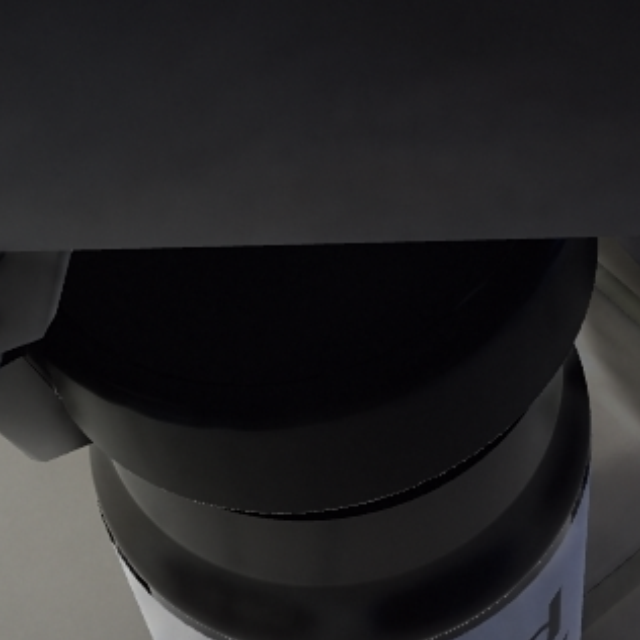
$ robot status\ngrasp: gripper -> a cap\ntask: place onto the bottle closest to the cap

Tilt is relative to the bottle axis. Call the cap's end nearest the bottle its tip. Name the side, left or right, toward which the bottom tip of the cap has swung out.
right

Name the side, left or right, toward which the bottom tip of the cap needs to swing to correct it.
left

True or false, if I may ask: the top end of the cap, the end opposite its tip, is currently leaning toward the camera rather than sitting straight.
False

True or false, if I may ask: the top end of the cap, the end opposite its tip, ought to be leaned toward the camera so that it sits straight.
True
